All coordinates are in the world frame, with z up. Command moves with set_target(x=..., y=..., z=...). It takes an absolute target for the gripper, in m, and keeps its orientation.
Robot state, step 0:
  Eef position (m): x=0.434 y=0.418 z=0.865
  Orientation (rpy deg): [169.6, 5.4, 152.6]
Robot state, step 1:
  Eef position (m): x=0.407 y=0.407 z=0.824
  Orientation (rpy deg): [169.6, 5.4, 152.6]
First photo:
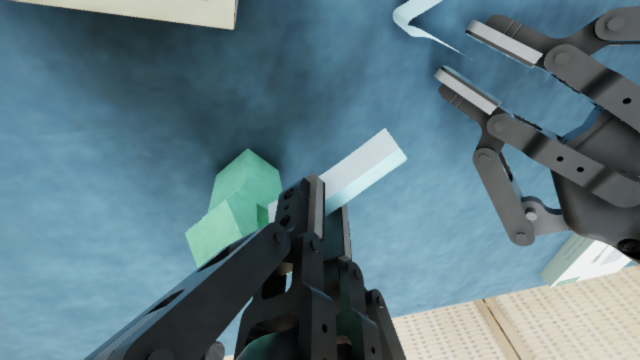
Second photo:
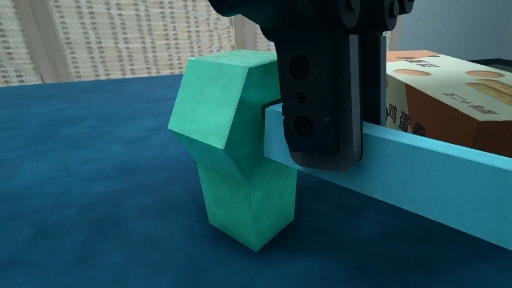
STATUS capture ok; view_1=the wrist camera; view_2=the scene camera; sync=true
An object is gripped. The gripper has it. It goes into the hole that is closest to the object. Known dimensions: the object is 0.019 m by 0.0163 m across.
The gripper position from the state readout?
x=0.407 y=0.407 z=0.824
